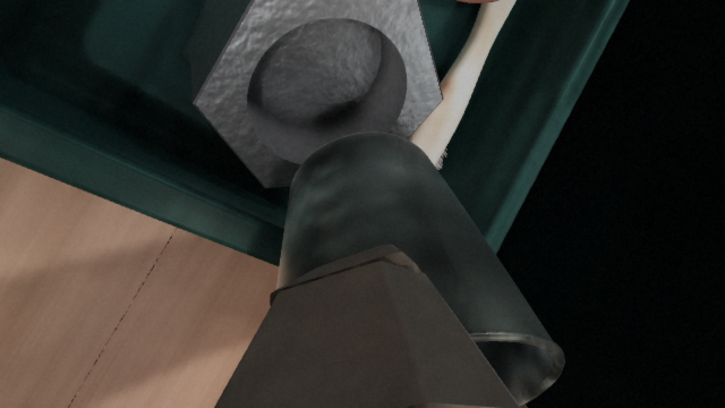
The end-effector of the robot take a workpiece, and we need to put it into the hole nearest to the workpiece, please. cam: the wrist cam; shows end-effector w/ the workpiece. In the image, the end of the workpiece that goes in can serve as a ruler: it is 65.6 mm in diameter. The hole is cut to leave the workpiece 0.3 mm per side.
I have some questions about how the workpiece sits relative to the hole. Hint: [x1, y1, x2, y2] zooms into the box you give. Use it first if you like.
[160, 0, 500, 340]
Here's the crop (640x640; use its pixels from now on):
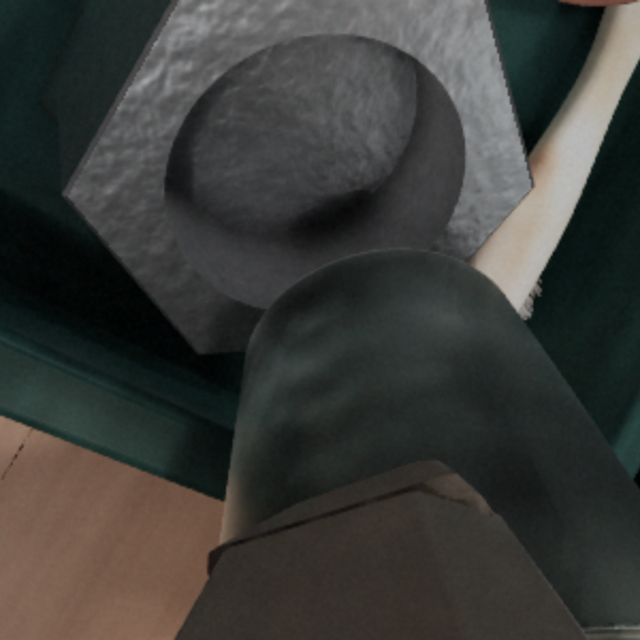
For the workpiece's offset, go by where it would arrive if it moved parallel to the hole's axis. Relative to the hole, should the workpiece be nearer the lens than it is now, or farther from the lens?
Nearer
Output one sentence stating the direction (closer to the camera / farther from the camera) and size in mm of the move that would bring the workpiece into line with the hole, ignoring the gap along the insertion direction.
Move it 18.6 mm closer to the camera.
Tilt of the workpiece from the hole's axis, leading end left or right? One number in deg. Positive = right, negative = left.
+7
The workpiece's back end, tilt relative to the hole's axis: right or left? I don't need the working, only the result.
Left
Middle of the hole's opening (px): (321, 191)
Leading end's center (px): (380, 352)
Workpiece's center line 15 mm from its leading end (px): (393, 407)
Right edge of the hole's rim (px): (464, 127)
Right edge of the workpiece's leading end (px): (509, 309)
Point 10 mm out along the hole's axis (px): (333, 217)
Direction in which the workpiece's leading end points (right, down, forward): [-0.17, -0.73, 0.66]
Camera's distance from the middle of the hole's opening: 17.5 cm
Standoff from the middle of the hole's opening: 0.0324 m
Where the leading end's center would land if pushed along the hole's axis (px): (339, 258)
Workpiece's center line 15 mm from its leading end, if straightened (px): (403, 404)
